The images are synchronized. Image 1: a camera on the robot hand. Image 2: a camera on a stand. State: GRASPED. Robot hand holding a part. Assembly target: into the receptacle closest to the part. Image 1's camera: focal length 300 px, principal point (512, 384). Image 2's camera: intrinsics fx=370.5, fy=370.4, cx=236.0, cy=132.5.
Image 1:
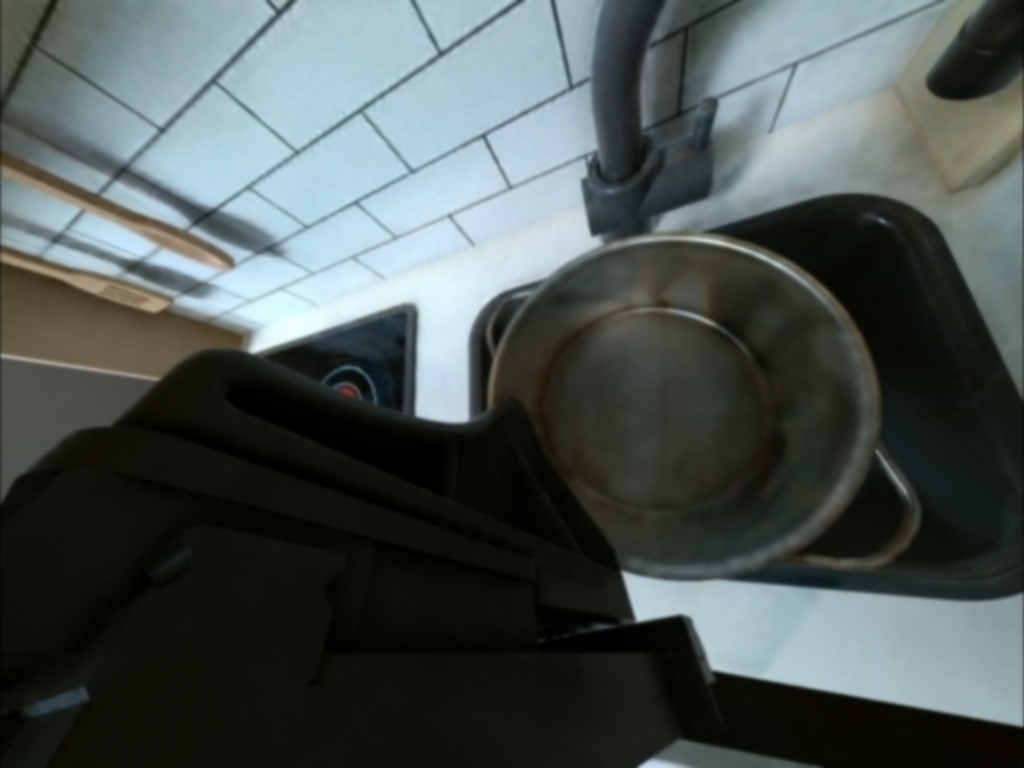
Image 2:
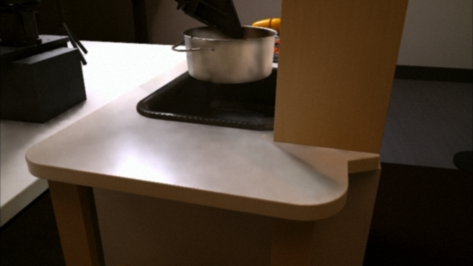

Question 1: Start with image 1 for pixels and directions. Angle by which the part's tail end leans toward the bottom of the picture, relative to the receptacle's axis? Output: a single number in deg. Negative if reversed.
0.8
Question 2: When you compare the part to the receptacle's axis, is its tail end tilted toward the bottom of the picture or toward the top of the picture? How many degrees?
Down, 0.8°
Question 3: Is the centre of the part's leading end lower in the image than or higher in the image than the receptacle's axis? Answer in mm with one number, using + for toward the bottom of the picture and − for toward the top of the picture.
9.8
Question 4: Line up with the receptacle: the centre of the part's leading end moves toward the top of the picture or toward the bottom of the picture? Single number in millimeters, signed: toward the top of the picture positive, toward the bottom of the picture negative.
9.8
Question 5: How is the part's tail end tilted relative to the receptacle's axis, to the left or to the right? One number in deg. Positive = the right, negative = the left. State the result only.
0.2
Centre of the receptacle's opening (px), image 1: (658, 391)
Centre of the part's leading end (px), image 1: (641, 406)
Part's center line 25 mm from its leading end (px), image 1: (639, 399)
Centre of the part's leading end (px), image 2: (230, 72)
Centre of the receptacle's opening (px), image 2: (234, 86)
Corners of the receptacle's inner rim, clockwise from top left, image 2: (134, 108), (204, 62), (305, 70), (285, 125)
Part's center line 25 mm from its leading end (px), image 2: (230, 53)
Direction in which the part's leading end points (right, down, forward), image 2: [0.00, 0.92, 0.40]
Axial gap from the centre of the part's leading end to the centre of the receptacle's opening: 14.9 mm
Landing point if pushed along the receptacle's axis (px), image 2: (230, 83)
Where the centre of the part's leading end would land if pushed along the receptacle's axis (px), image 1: (642, 410)
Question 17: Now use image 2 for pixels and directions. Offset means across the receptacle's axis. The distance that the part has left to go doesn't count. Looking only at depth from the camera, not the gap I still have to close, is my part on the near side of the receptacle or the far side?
It's on the far side.
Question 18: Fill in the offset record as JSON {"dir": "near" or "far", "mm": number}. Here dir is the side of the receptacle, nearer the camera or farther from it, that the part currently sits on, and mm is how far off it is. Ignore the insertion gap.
{"dir": "far", "mm": 11.6}
